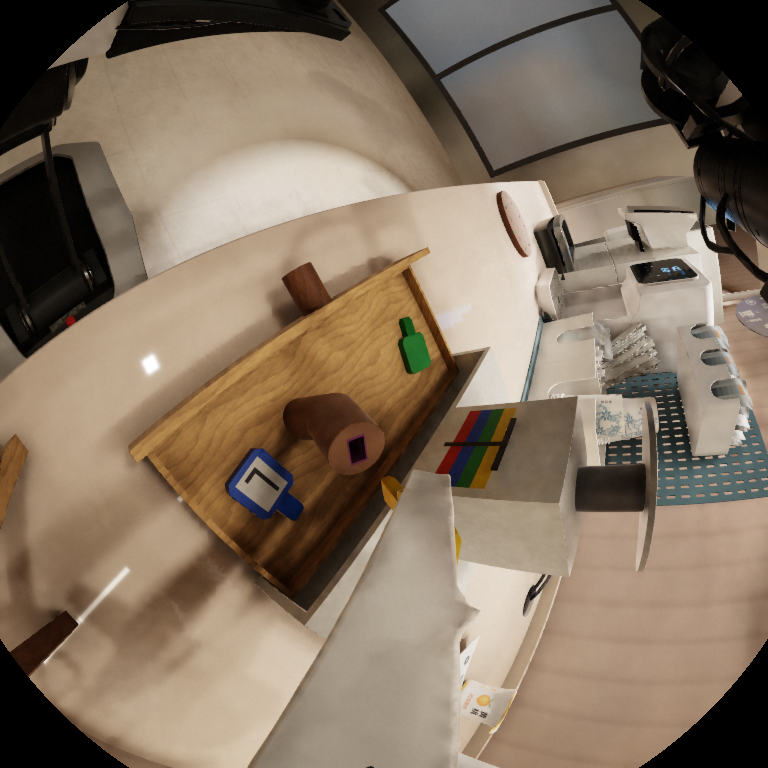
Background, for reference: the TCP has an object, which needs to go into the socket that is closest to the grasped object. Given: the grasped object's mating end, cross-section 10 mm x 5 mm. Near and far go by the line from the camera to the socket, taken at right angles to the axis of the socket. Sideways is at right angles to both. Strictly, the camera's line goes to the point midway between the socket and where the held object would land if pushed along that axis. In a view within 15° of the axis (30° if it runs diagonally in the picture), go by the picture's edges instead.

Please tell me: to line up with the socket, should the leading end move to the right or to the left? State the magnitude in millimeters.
0.0 mm
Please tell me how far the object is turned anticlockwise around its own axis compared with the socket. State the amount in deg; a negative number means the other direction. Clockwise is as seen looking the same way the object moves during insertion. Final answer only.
2
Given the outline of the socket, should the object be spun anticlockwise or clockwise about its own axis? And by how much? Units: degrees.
clockwise, 2°
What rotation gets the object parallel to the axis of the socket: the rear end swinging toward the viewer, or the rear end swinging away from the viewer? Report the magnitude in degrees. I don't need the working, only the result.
away, 1°
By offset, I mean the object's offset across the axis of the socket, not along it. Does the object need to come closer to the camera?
Yes.
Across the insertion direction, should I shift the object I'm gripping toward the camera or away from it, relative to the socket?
I should shift it toward the camera.
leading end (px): (385, 484)
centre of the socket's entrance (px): (357, 450)
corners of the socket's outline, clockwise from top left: (348, 441), (363, 435), (366, 458), (351, 463)
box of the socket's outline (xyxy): [348, 435, 366, 463]
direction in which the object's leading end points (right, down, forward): [-0.50, -0.39, 0.78]
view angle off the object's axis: 52°
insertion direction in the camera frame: [-0.50, -0.40, 0.77]
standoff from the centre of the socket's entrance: 15.9 mm
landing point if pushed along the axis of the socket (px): (365, 459)
